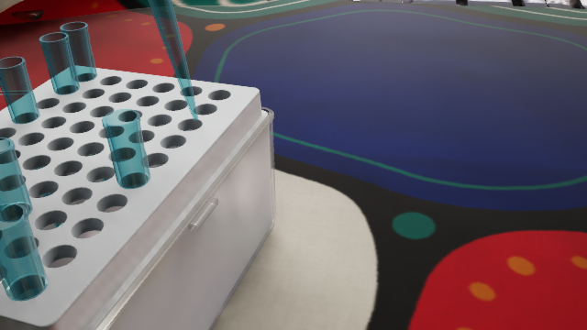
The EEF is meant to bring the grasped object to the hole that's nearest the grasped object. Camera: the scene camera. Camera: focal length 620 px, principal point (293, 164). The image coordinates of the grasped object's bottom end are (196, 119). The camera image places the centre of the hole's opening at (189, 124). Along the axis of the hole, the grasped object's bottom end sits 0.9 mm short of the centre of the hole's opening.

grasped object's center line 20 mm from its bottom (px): (177, 56)
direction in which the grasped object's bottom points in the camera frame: [0.22, 0.90, 0.37]
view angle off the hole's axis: 62 deg
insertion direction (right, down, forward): [0.04, 0.84, 0.54]
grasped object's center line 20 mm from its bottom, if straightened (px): (187, 58)
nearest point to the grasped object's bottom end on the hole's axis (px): (189, 121)
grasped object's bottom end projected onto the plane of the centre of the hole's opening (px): (196, 122)
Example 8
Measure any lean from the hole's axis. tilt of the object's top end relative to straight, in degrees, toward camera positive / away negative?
-12°
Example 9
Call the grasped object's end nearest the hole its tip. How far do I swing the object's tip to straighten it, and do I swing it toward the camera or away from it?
12°, away from the camera
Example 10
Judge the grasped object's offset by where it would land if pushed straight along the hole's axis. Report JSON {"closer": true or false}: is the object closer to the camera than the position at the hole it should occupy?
{"closer": false}
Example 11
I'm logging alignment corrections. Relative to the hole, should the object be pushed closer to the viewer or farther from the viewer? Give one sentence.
It should be pushed closer to the viewer.
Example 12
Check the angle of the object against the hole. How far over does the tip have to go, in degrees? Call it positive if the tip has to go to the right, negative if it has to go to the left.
-9°
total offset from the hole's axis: 2.4 mm
